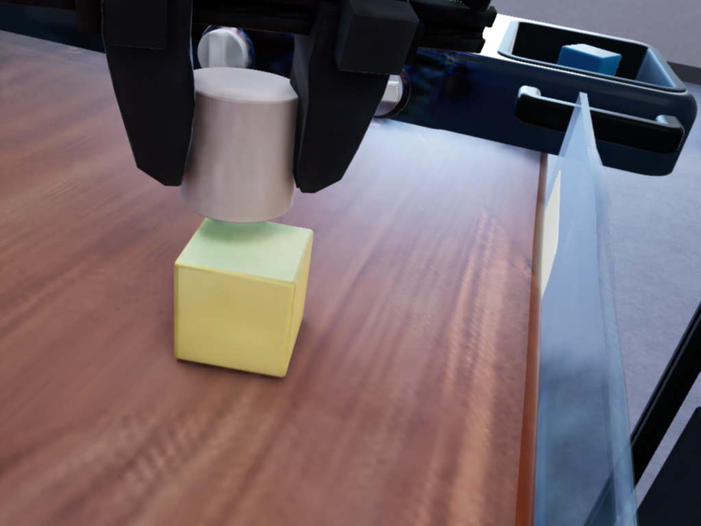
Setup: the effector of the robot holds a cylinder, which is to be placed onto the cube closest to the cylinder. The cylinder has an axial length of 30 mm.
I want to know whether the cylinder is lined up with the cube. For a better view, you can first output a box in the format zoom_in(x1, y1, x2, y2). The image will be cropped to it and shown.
zoom_in(100, 0, 440, 340)
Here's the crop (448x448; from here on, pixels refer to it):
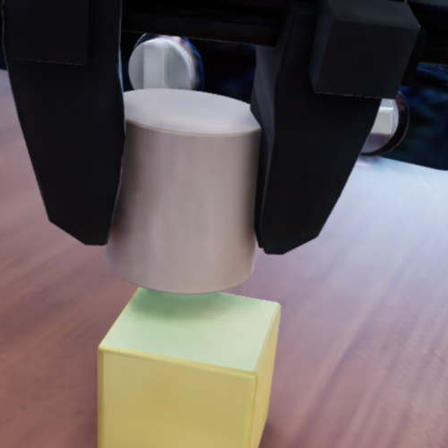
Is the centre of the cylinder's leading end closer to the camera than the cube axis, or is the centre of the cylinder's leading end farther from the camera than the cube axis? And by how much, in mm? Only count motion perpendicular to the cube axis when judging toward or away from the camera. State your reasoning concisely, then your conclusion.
Lower end at (180, 261), cube at (196, 322)
Gap along the axis ≈ 8.5 mm
Pushed straight on, it lands at (178, 299)
Its miss has a component of 21.8 px farther from the camera
Scale that way ≈ 2.48 px/mm
Offset = 21.8 / 2.48 = 8.8 mm
So: Farther, 8.8 mm
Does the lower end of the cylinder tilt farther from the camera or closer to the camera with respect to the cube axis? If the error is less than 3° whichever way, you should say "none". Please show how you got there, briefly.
Lower end at (180, 261)
30 mm back along its center line: (189, 110)
If it were straight, that would be at (189, 111)
The difference has a component of 1.2 px farther from the camera
At about 1.63 px/mm, that's 1.2 / 1.63 = 0.7 mm
Its back end leans asin(0.7 / 30) = 1° that way, so its lower end points closer to the camera
So: none
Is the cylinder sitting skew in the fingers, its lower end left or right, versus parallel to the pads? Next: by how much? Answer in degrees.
Right, 1°
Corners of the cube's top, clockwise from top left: (143, 276), (283, 301), (258, 376), (94, 346)
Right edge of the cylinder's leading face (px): (253, 267)
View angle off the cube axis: 60°
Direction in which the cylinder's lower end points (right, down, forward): [-0.14, 0.86, 0.49]
